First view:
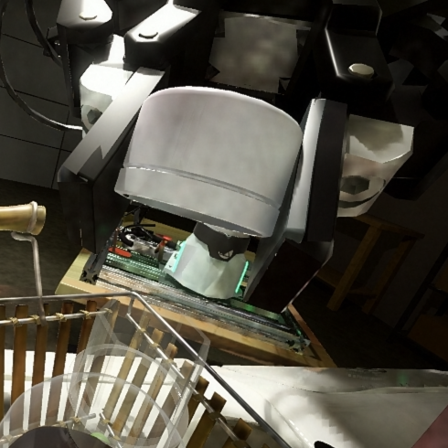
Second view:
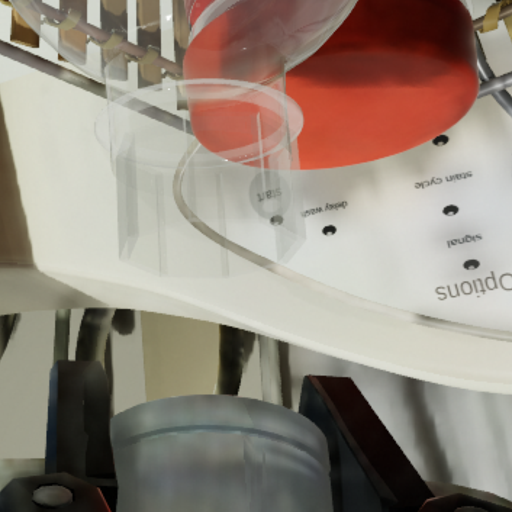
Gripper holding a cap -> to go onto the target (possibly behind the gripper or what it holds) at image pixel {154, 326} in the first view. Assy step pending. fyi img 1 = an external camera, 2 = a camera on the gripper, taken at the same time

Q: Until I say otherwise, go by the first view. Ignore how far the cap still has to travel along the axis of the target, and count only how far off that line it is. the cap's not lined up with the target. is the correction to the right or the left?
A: to the right
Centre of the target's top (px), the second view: (209, 250)
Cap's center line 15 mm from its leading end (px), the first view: (212, 140)
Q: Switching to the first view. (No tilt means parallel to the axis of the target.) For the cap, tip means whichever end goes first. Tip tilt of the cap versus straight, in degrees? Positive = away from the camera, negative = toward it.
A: -15.0°
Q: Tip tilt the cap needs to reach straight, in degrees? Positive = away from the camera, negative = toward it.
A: +15.0°
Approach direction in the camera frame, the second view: [0.00, -0.93, 0.38]
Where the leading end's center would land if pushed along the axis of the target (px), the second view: (197, 257)
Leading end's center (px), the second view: (209, 447)
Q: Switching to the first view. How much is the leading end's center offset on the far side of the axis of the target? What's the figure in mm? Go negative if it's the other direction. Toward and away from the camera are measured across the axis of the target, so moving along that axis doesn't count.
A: -3
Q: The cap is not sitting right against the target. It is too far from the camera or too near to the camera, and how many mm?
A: Too near to the camera, by 3 mm.
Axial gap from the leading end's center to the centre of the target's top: 27 mm
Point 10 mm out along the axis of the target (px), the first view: (168, 288)
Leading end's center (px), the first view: (188, 214)
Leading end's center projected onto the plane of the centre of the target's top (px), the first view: (145, 330)
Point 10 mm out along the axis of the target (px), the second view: (214, 318)
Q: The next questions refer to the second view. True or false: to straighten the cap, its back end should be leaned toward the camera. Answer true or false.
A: false
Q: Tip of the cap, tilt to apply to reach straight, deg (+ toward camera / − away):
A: 15.2°
